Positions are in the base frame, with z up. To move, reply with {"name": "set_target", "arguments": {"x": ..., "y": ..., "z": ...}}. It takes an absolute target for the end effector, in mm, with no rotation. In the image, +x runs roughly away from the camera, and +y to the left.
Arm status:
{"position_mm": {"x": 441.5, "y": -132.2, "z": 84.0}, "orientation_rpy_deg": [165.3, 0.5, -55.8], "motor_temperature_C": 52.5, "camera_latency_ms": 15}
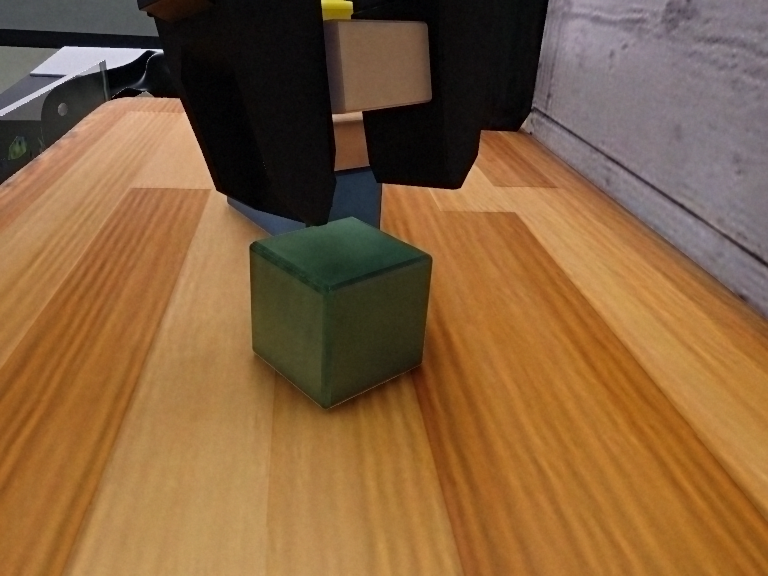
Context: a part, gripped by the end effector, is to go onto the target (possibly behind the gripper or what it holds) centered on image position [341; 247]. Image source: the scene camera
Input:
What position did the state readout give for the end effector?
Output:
{"x": 441.5, "y": -132.2, "z": 84.0}
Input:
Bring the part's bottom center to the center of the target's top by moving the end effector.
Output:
{"name": "set_target", "arguments": {"x": 444.0, "y": -133.9, "z": 53.5}}
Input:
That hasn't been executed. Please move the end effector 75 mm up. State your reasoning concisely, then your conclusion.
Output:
Now at {"x": 441.5, "y": -132.2, "z": 84.0}
Move by {"x": 0.0, "y": 0.0, "z": 75.0}
x: 441.5 + 0.0 = 441.5
y: -132.2 + 0.0 = -132.2
z: 84.0 + 75.0 = 159.0
So: {"name": "set_target", "arguments": {"x": 441.5, "y": -132.2, "z": 159.0}}
